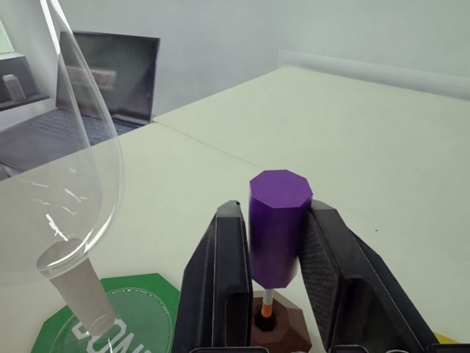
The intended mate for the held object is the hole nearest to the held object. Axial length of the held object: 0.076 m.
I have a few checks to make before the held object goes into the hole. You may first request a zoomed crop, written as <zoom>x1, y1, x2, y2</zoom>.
<zoom>220, 253, 320, 353</zoom>
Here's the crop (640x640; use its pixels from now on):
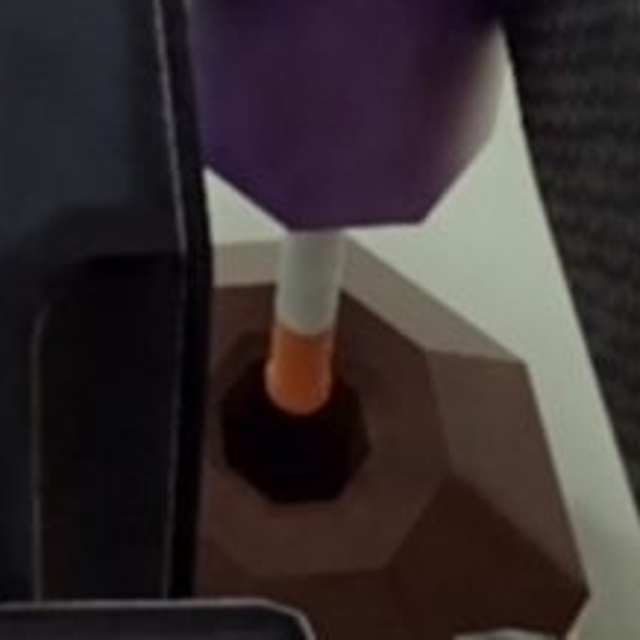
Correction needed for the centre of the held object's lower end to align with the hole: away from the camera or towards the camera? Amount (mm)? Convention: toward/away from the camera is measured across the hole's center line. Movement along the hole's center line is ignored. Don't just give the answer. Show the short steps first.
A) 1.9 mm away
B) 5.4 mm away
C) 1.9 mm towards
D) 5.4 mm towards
Leading end at (296, 394), hole at (294, 418)
Gap along the axis ≈ 7.1 mm
Pushed straight in, it lands at (290, 443)
Its miss has a component of 25.4 px towards the camera
Scale that way ≈ 13.21 px/mm
Offset = 25.4 / 13.21 = 1.9 mm
Answer: A
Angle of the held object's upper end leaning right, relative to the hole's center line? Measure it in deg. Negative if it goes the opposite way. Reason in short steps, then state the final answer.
Leading end at (296, 394)
30 mm back along its center line: (323, 152)
If it were straight, that would be at (324, 146)
The difference has a component of 0.2 px left
At about 16.26 px/mm, that's 0.2 / 16.26 = 0.0 mm
Its upper end leans asin(0.0 / 30) = 0° that way
Answer: 0
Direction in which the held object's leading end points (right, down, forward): [0.01, 0.80, 0.60]
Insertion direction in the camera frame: [0.01, 0.81, 0.59]
